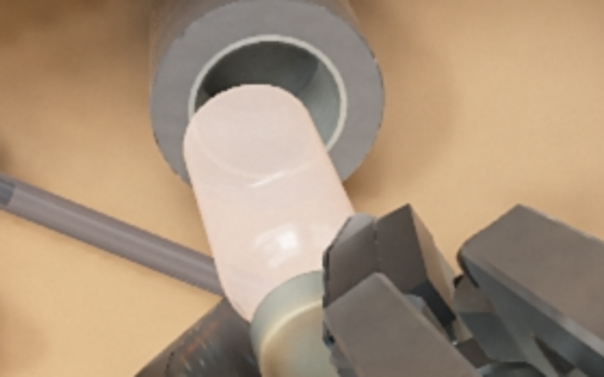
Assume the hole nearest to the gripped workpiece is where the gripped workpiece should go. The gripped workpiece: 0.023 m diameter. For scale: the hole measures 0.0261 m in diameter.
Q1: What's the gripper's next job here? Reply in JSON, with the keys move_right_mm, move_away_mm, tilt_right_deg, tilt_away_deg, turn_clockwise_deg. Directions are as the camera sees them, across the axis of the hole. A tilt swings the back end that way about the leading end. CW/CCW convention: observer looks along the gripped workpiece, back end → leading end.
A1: {"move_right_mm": 4.6, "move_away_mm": -2.2, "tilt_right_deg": -7, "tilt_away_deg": -11, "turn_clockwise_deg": 0}
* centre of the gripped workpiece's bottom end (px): (245, 135)
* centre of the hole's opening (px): (267, 109)
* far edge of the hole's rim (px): (279, 173)
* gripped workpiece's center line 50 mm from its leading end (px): (324, 343)
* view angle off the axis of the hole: 26°
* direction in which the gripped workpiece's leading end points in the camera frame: [-0.18, -0.57, 0.80]
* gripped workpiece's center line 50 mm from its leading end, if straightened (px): (273, 298)
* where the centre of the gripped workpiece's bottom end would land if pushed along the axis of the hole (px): (244, 125)
